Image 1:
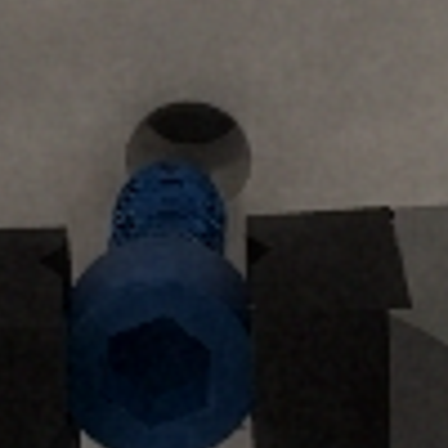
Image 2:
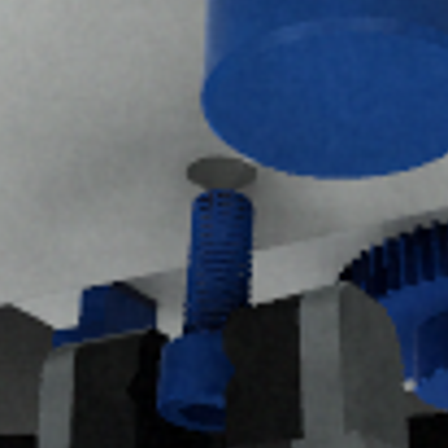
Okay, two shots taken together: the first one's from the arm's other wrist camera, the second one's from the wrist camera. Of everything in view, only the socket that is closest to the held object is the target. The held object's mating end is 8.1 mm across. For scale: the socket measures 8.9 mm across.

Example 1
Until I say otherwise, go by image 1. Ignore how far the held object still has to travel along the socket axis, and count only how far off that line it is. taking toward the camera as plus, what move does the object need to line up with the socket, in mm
+3.2 mm
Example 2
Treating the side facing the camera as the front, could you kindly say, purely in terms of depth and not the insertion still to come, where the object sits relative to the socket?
Behind it
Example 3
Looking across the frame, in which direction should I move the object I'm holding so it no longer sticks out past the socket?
To the right.
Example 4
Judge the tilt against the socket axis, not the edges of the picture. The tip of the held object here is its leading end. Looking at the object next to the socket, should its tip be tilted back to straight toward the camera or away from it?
Its tip should be tilted back toward the camera.
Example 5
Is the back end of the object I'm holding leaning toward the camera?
Yes.
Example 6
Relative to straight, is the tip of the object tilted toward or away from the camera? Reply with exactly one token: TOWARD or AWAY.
AWAY
